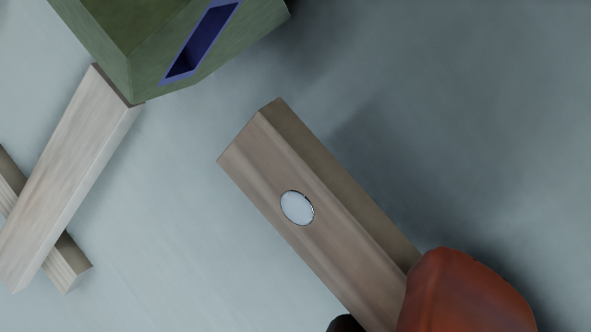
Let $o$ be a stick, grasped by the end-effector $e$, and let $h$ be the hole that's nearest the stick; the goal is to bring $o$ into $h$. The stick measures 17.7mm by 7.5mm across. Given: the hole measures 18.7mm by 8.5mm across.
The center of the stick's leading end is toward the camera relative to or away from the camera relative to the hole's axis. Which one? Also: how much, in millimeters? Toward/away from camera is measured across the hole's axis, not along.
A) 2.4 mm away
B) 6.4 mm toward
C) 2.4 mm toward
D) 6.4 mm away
D

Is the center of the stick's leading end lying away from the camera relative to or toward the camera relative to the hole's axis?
away

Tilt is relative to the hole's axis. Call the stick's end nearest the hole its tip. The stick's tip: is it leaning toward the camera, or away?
toward

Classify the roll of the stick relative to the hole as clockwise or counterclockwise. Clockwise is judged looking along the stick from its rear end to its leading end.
counterclockwise

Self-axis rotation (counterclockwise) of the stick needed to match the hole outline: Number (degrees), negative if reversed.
-5
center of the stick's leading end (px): [246, 129]
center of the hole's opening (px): [200, 41]
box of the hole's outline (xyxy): [163, 1, 239, 79]
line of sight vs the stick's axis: 82°
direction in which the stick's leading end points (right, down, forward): [-0.67, -0.75, 0.05]
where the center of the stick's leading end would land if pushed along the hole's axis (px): [192, 64]
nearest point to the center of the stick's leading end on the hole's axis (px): [257, 108]
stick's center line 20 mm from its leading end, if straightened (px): [313, 209]
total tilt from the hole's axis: 6°
